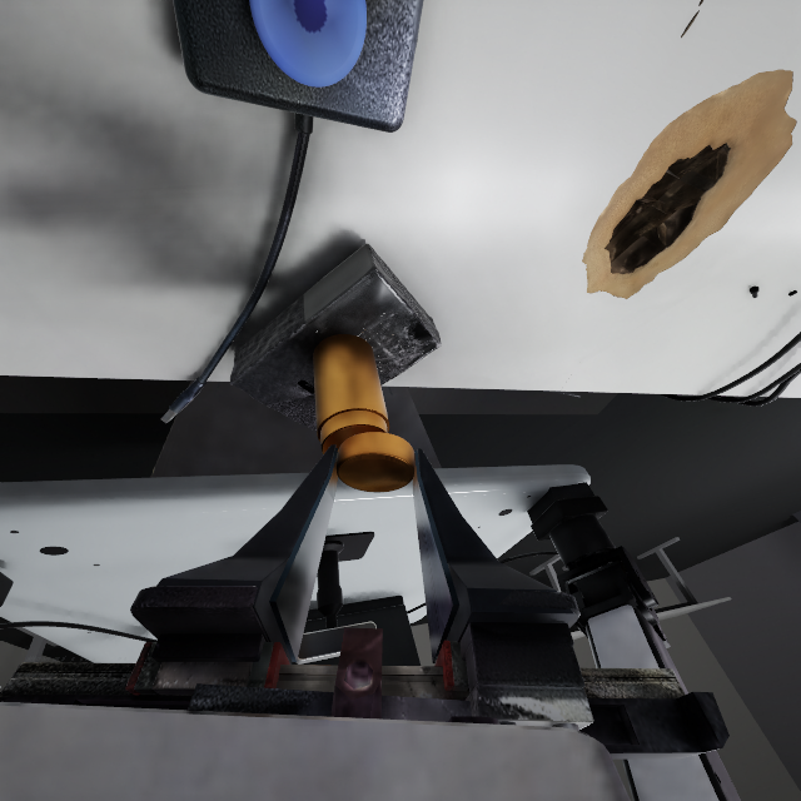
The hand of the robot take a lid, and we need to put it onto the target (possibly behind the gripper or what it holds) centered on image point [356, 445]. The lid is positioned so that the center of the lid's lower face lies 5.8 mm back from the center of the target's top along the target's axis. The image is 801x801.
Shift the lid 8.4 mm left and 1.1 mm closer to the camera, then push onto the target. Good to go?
Not yet. Swing the lid's back end 11 degrees right, pivoting on its leading end. Then make that move, and guide it straight on.
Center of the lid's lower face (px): (376, 454)
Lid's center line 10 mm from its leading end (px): (375, 474)
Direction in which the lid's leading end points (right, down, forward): [0.00, -0.74, 0.67]
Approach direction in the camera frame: [-0.19, -0.74, 0.64]
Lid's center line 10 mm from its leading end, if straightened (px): (380, 474)
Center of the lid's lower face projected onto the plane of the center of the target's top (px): (374, 443)
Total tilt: 11 degrees
